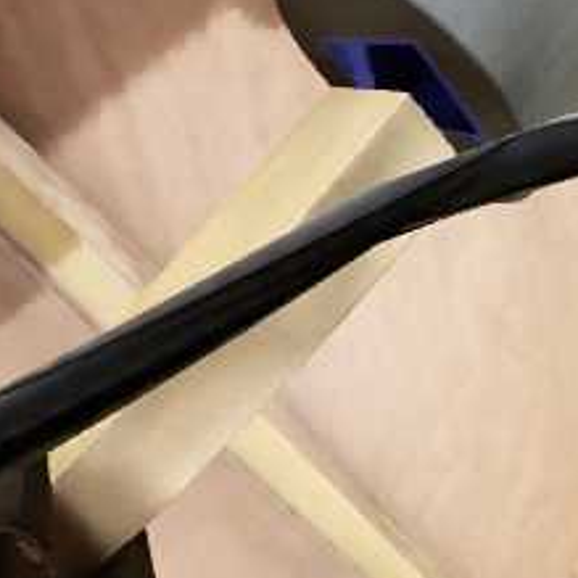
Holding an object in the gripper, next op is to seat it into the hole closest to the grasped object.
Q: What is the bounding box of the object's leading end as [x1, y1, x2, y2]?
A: [327, 85, 471, 171]
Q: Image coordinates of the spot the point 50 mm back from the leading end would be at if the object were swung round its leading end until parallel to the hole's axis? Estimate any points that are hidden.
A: (232, 303)
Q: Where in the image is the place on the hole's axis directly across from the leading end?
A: (380, 104)
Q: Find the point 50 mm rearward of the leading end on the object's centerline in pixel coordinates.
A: (235, 307)
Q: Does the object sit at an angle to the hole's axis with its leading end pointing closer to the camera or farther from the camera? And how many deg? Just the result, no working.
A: Closer, 1°
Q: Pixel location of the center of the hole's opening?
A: (397, 85)
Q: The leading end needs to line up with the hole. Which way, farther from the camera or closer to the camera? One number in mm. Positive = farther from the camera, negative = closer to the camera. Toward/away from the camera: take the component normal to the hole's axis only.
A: -2.4
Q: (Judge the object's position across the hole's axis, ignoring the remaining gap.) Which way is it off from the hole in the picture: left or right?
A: Right
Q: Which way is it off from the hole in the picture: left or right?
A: Right
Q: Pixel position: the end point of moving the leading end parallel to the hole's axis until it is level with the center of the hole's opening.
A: (412, 105)
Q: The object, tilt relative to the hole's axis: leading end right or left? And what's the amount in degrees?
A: Left, 1°
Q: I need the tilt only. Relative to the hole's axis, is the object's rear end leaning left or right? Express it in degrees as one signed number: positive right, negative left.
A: 1
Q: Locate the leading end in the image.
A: (396, 124)
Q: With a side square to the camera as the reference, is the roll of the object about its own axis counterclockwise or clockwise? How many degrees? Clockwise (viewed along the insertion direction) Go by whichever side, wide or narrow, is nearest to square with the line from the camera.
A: Clockwise, 25°
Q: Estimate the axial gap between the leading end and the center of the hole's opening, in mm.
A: 5.7 mm
